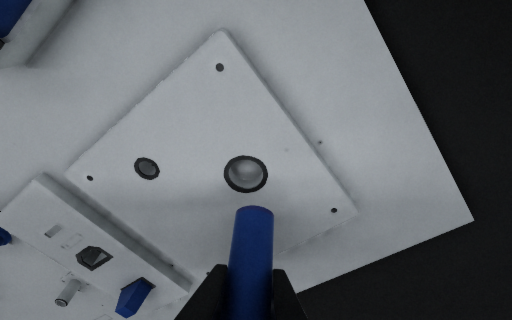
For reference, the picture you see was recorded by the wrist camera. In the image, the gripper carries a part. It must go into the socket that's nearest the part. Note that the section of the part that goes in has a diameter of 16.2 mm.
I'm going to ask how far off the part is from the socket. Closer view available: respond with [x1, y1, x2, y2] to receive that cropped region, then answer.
[100, 50, 370, 320]
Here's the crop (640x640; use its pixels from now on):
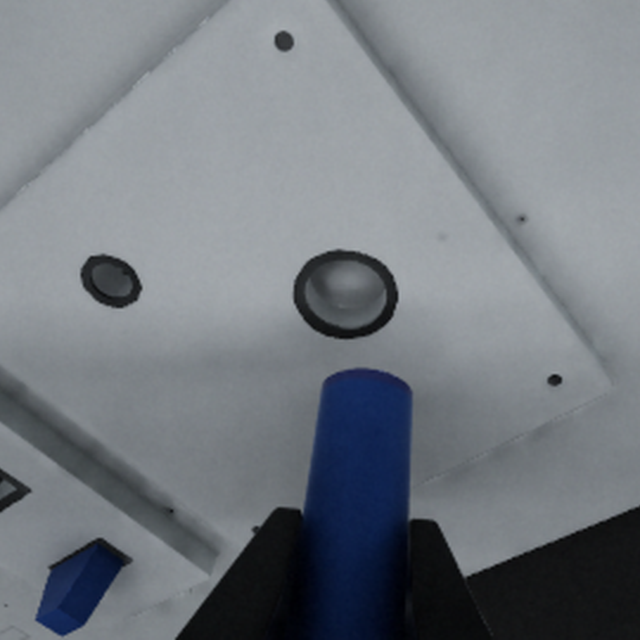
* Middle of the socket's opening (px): (345, 295)
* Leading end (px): (367, 390)
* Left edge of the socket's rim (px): (304, 290)
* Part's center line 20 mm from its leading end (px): (357, 506)
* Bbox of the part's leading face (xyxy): [321, 366, 413, 412]
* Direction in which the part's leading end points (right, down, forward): [0.08, -0.75, 0.66]
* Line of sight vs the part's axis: 61°
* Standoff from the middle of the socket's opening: 25.1 mm
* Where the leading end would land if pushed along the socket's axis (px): (373, 309)
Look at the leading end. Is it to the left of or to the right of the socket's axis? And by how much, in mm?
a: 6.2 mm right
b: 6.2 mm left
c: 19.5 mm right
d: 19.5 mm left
a
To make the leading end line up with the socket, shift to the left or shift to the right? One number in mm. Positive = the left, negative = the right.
6.2
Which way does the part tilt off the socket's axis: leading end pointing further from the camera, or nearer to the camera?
Nearer
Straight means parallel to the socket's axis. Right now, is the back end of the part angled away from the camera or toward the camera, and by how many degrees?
Away from the camera, 19 degrees
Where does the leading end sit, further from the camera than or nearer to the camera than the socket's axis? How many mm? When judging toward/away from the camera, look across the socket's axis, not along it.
2.7 mm further
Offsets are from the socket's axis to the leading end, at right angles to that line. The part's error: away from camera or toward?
Away from the camera.
